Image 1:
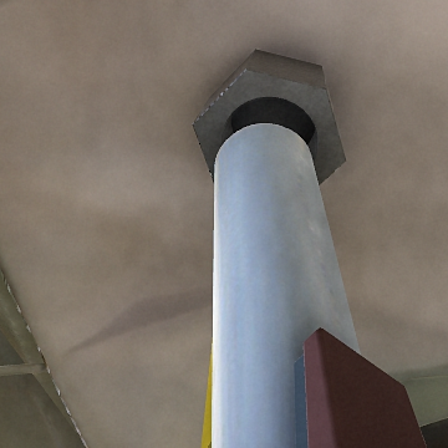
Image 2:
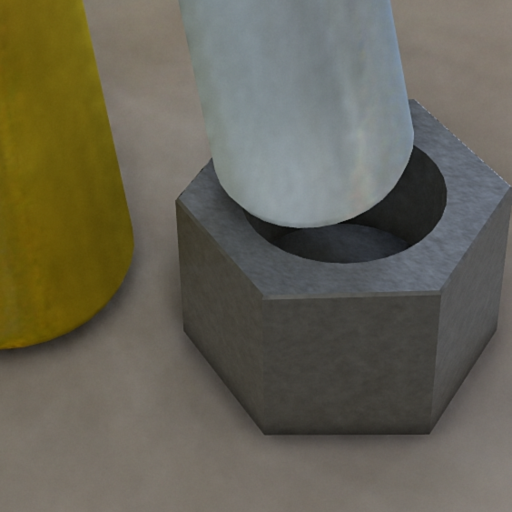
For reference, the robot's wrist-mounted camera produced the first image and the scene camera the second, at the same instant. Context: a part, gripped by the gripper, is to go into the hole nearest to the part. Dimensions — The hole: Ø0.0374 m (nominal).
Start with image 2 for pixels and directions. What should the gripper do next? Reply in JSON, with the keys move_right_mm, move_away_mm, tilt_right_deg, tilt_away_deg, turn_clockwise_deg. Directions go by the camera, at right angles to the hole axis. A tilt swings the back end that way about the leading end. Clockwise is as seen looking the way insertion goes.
{"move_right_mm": 5.1, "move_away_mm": -3.3, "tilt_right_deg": 8, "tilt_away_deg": 6, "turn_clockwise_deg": 0}
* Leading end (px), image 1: x=263, y=162
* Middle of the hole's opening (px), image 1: x=269, y=143
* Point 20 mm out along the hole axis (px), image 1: x=266, y=165
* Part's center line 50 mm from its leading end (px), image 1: x=274, y=257
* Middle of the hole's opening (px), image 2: x=342, y=192
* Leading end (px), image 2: x=315, y=158
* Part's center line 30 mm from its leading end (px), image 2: x=291, y=39
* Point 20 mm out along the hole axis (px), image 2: x=344, y=107
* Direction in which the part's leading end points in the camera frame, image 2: [0.25, 0.61, 0.75]
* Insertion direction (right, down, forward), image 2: [0.10, 0.69, 0.71]
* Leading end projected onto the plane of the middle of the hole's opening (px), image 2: x=314, y=180
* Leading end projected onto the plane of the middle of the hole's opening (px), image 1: x=264, y=156
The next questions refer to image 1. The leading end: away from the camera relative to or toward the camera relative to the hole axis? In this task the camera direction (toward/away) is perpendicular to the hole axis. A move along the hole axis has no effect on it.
Away
